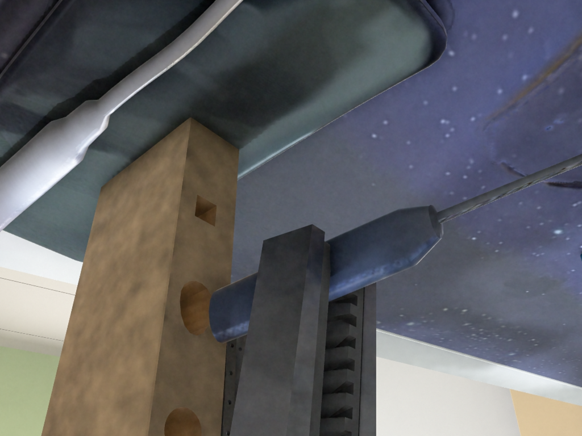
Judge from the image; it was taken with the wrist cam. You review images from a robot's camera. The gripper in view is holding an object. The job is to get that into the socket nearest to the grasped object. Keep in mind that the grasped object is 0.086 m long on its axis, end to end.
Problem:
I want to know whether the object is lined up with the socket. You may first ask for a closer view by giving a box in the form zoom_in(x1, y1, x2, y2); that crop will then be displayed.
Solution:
zoom_in(50, 96, 390, 436)
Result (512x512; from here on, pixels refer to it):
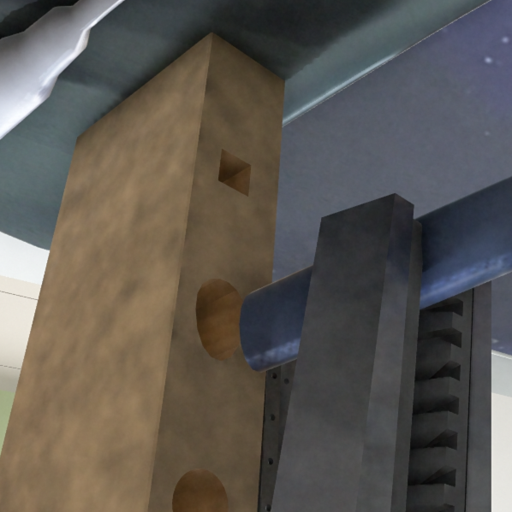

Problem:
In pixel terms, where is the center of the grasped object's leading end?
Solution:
(256, 332)

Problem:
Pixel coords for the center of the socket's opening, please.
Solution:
(220, 318)

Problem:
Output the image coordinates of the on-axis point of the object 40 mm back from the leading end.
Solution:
(478, 240)

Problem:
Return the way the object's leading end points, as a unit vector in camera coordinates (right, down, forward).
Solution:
[-0.73, 0.38, 0.56]

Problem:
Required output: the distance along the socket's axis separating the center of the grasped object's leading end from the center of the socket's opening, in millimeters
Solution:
10.8 mm

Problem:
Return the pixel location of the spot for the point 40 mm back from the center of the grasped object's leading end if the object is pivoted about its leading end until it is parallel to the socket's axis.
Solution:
(479, 237)

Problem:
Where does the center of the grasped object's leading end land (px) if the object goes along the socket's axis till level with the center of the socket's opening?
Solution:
(209, 352)

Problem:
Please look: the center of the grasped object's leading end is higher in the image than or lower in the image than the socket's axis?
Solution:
Lower

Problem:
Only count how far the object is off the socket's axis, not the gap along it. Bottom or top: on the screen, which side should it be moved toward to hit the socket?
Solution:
top

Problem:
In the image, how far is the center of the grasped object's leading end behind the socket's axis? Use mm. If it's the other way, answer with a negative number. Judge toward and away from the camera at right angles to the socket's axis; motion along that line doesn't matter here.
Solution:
-4.8

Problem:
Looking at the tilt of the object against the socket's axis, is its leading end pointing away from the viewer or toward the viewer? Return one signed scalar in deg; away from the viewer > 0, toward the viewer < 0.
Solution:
1

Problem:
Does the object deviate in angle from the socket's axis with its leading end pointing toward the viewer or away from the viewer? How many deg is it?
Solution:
Away, 1 degree
